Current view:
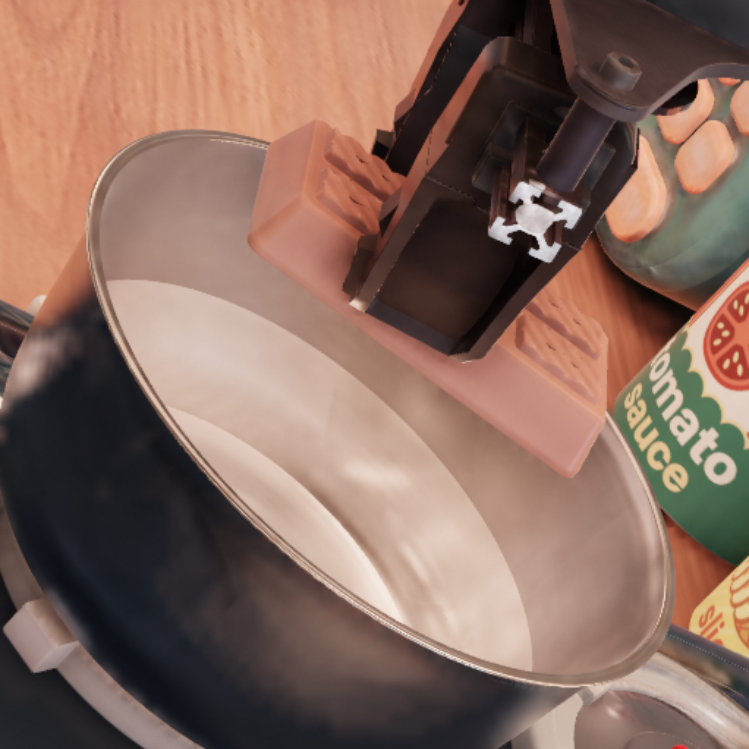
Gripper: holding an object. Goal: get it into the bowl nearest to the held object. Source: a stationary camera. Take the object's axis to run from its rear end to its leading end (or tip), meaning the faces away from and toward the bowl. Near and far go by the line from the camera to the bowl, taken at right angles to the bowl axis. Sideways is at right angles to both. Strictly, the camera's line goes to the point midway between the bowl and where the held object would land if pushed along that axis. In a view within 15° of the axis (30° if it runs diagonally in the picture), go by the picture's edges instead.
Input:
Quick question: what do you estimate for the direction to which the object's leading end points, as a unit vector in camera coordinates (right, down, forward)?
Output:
[-0.64, 0.63, 0.45]

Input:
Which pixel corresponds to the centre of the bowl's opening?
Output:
(395, 394)

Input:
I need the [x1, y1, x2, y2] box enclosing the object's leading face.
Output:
[243, 141, 576, 485]

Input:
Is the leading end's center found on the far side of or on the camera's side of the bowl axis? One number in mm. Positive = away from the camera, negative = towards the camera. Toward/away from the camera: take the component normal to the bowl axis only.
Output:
+17

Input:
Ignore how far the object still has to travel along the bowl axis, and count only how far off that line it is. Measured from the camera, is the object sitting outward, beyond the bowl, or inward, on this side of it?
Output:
Outward

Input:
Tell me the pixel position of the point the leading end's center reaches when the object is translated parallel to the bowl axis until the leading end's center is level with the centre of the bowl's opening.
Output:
(398, 334)

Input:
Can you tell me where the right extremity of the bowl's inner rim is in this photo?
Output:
(656, 629)

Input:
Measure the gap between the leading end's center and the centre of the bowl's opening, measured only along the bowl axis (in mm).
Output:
6 mm

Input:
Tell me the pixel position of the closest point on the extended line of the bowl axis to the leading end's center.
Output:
(415, 372)

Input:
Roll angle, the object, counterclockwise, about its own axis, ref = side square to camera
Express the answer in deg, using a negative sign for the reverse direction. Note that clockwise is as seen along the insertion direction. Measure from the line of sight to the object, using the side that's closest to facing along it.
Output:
+18

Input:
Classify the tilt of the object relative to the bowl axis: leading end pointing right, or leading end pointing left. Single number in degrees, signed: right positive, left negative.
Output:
-2

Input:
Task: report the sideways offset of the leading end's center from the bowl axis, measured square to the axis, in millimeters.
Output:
18 mm
